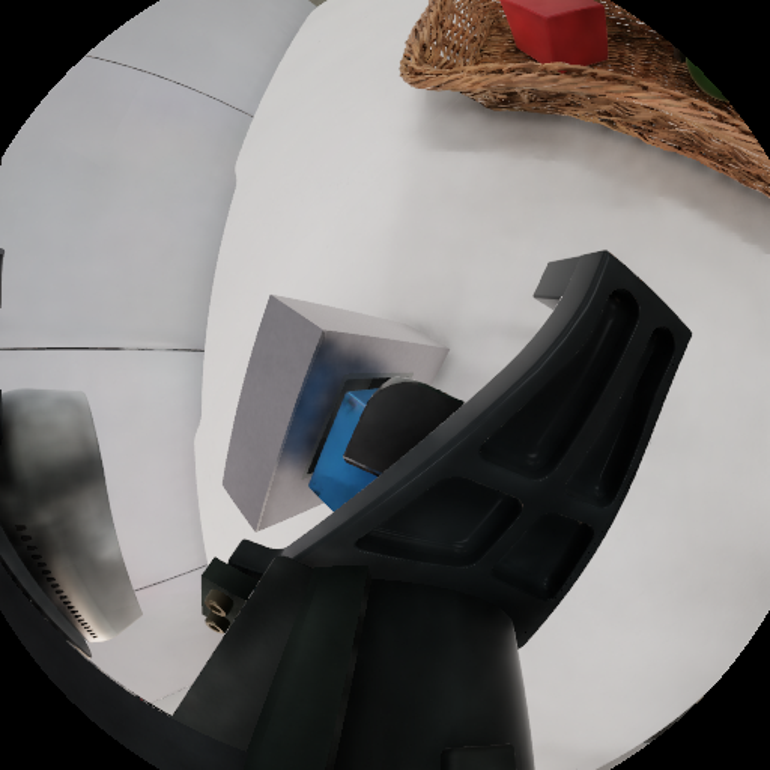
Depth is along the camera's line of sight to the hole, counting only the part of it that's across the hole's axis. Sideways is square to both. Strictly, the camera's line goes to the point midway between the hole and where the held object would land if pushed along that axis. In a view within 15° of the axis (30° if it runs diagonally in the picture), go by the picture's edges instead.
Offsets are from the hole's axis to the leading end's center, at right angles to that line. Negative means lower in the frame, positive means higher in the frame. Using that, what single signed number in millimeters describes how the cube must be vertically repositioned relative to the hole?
+3 mm
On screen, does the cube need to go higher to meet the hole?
Yes
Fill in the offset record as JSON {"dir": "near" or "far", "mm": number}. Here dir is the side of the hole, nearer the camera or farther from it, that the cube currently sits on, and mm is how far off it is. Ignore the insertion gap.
{"dir": "near", "mm": 4}
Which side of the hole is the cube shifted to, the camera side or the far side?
The camera side, 4 mm.
